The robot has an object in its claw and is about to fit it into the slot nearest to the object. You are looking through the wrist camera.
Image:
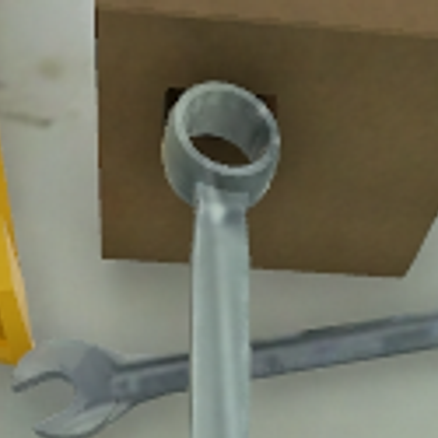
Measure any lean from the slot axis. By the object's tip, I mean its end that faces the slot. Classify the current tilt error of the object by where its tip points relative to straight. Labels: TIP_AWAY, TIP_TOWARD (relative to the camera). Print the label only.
TIP_AWAY
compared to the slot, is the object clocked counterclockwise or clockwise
clockwise
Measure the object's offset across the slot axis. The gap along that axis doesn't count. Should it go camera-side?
No.
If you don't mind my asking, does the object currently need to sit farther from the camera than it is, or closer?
farther
